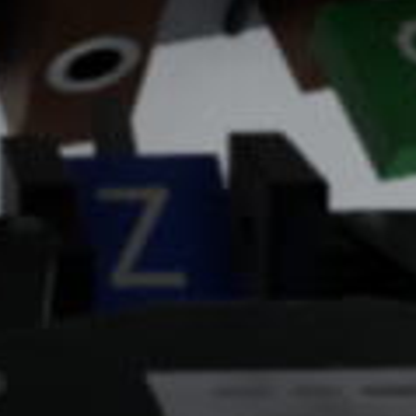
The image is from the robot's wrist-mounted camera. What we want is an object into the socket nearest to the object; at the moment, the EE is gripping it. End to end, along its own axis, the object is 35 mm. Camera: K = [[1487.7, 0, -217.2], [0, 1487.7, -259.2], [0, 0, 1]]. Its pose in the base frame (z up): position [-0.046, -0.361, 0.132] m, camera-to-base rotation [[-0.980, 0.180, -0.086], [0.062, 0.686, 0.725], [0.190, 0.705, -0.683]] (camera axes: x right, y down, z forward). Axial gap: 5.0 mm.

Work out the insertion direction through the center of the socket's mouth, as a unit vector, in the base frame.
[0.00, 0.00, -1.00]
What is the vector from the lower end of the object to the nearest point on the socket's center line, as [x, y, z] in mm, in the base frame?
[0.3, -2.1, 0.0]
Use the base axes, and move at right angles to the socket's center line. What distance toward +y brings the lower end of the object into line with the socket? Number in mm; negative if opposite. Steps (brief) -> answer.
Move to the right ≈ 0.2 mm, along [-0.96, -0.27, 0.00]
Move away from the viewer ≈ -2.1 mm, along [-0.27, 0.96, 0.00]
y: 0.2 × -0.27 + -2.1 × 0.96 = -2.1 mm
Answer: -2.1
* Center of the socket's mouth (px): (93, 64)
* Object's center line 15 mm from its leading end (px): (124, 196)
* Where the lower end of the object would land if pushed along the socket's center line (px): (94, 71)
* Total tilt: 10°
